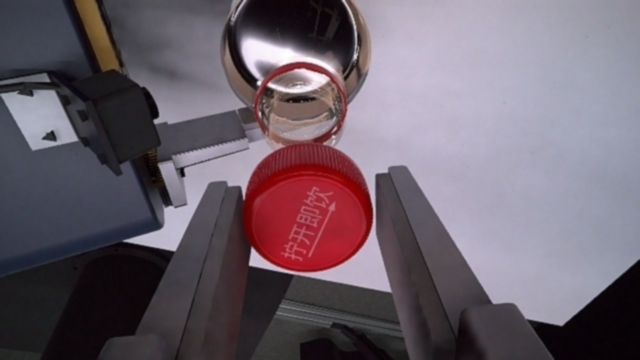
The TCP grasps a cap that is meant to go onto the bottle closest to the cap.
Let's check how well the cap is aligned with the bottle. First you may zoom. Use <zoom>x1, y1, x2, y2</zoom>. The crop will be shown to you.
<zoom>200, 30, 420, 250</zoom>
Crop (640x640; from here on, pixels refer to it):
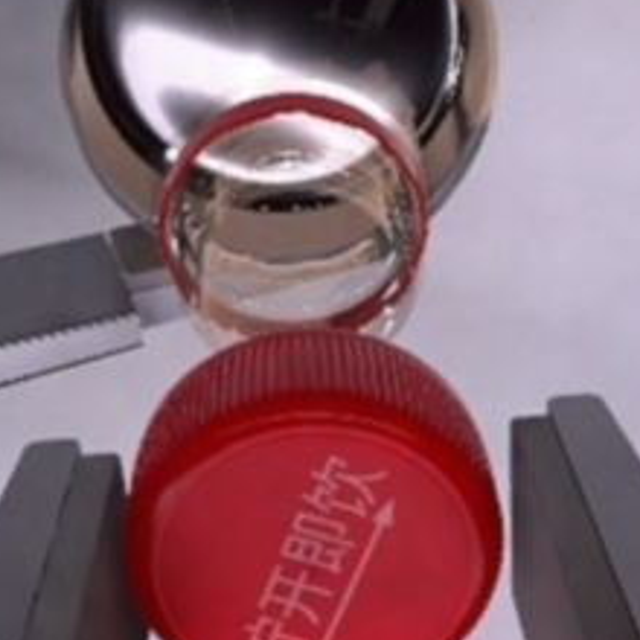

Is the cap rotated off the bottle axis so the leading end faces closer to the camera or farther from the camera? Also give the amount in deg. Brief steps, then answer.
If it were straight, the cap would be seen about 39° from end-on
It's seen about 31° from end-on
Its tail end leans 39 - 31 = 8° closer to the camera, so its leading end points farther from the camera
Final answer: 8° farther
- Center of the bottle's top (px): x=298, y=286
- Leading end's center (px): x=312, y=484
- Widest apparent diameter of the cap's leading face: 350 px
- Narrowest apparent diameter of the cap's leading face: 299 px
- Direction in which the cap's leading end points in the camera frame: [-0.05, -0.48, 0.87]
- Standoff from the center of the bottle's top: 32.3 mm
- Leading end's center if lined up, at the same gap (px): x=314, y=480
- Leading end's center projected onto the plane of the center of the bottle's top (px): x=296, y=291
